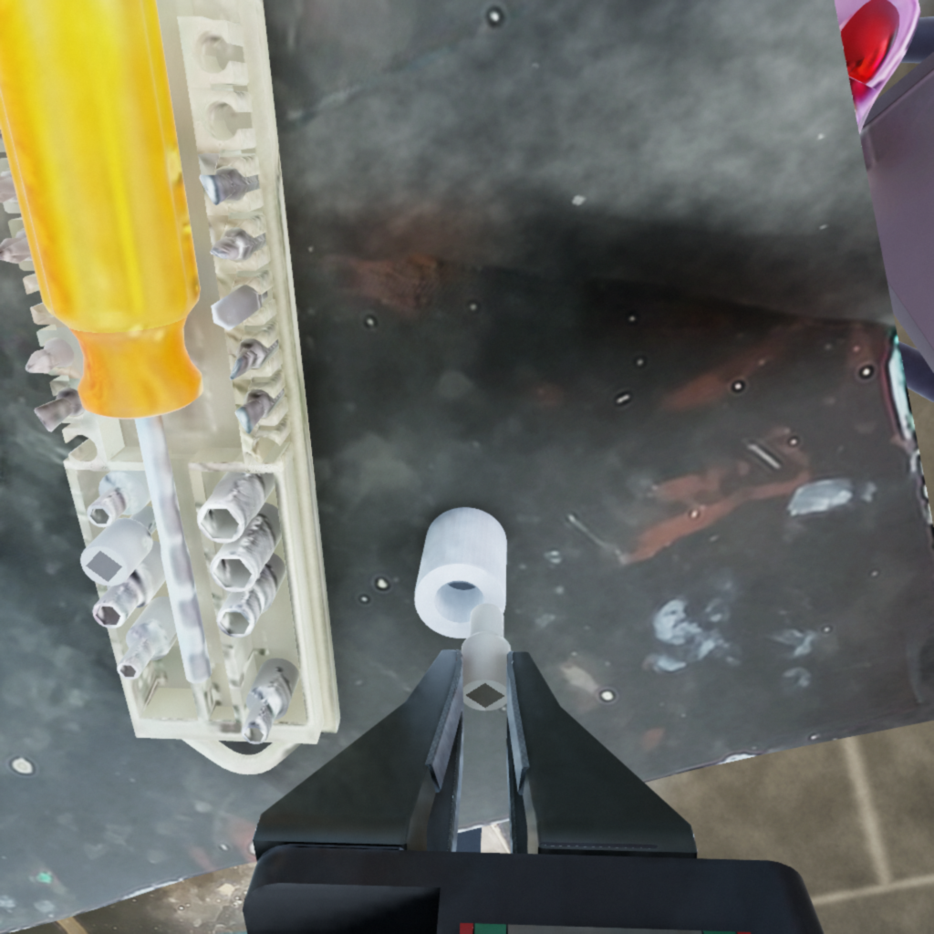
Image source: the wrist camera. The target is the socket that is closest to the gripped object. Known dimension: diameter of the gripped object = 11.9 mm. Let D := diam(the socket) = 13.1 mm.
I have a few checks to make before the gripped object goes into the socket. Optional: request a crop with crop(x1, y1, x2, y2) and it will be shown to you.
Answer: crop(390, 550, 590, 750)
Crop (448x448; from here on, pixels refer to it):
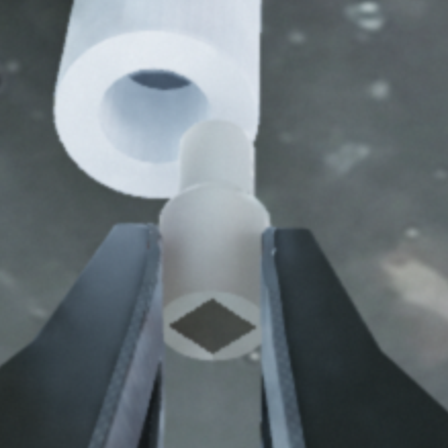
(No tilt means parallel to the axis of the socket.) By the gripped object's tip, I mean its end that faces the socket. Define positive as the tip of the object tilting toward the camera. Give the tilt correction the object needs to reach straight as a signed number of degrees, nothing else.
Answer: -11
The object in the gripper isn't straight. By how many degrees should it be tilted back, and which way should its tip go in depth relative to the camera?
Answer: 11°, tip away from the camera
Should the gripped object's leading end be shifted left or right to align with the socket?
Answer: left
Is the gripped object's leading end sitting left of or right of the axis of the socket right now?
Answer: right
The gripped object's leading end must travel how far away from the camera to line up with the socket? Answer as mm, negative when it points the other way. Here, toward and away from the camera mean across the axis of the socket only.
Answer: -0.6
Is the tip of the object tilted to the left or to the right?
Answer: The tip is tilted to the left.
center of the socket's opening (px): (155, 116)
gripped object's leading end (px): (216, 143)
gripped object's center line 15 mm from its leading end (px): (214, 248)
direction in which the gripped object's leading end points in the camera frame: [0.04, -0.59, 0.81]
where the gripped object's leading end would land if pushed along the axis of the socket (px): (217, 126)
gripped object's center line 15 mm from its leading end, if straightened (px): (212, 229)
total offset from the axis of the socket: 7.3 mm
